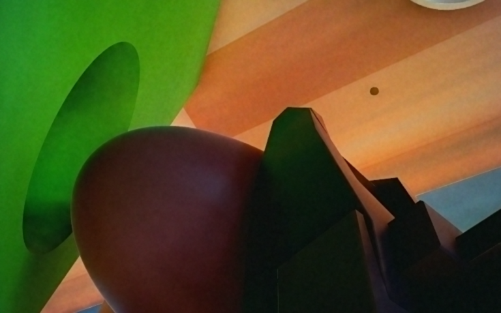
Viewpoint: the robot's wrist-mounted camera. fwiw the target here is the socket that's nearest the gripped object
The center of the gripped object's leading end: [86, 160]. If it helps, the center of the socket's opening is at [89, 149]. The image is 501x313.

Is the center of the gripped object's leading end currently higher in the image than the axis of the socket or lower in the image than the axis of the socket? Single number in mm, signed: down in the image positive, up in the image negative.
2.0

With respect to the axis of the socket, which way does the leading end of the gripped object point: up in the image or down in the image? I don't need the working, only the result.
up

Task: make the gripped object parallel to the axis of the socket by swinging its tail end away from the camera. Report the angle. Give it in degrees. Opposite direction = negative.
-14

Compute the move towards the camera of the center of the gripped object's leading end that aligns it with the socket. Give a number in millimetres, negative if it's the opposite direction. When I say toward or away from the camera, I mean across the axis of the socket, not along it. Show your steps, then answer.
Leading end at [86, 160], socket at [89, 149]
Gap along the axis ≈ 3.1 mm
Pushed straight in, it lands at [69, 153]
Its miss has a component of 17.0 px closer to the camera
Scale that way ≈ 1.88 px/mm
Offset = 17.0 / 1.88 = 9.0 mm
Final answer: -9.0
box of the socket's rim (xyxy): [22, 41, 139, 254]
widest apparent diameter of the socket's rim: 232 px
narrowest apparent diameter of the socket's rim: 74 px
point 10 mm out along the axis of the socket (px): [140, 169]
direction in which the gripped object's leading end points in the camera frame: [-0.79, -0.58, -0.20]
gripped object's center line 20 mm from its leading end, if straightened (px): [198, 206]
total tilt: 19°
